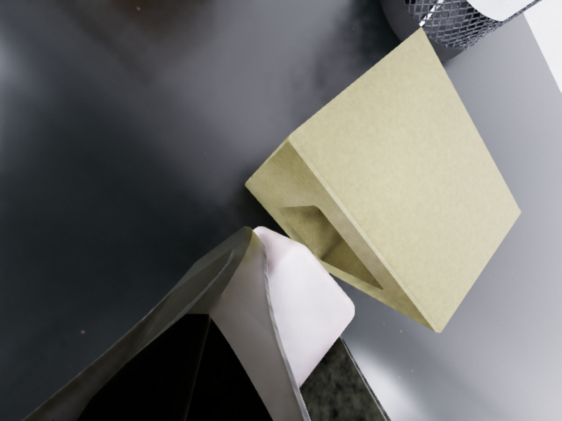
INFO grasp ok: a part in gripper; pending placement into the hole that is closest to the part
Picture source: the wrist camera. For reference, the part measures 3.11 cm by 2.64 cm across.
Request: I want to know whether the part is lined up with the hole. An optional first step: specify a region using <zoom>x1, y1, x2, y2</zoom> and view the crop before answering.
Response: <zoom>260, 140, 450, 330</zoom>
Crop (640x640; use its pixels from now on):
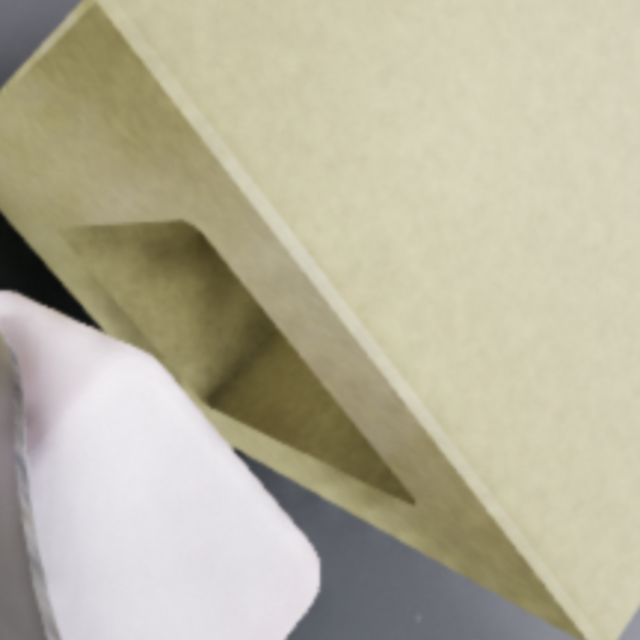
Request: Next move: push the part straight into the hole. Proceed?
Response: No. Roll the part 6° anticlockwise, as seen from its rear end. Then slide it straight in.
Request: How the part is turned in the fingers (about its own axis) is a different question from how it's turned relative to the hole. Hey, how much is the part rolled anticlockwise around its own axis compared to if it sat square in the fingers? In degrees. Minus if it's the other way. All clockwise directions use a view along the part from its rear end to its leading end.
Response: 1
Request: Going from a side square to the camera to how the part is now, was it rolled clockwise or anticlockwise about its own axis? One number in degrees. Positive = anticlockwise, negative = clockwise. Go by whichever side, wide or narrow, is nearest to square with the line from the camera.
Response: -32
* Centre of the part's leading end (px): (143, 400)
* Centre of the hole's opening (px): (200, 340)
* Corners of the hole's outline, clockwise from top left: (53, 227), (191, 219), (424, 511), (204, 405)
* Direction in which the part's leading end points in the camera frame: [0.70, -0.67, 0.24]
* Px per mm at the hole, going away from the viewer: 2.7
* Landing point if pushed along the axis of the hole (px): (200, 340)
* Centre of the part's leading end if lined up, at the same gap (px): (142, 399)
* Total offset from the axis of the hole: 0.1 mm
